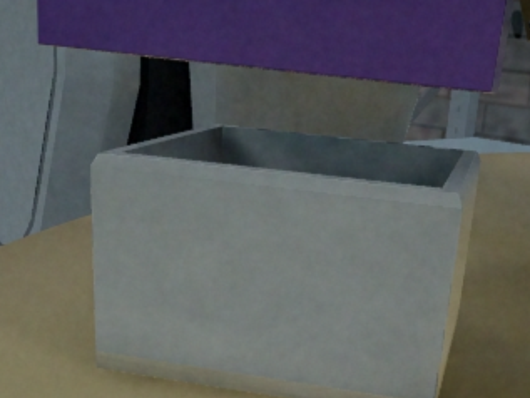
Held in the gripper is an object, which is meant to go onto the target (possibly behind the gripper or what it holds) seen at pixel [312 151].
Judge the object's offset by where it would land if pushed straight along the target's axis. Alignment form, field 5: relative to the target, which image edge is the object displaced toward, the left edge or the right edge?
Left edge
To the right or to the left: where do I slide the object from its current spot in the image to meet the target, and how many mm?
To the right, 2.2 mm
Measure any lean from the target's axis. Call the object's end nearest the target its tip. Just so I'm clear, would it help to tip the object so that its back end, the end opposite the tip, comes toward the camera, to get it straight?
Yes
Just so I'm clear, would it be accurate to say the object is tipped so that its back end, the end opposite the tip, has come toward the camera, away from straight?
No
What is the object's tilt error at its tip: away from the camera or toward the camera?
The tip is off by 3° toward the camera.
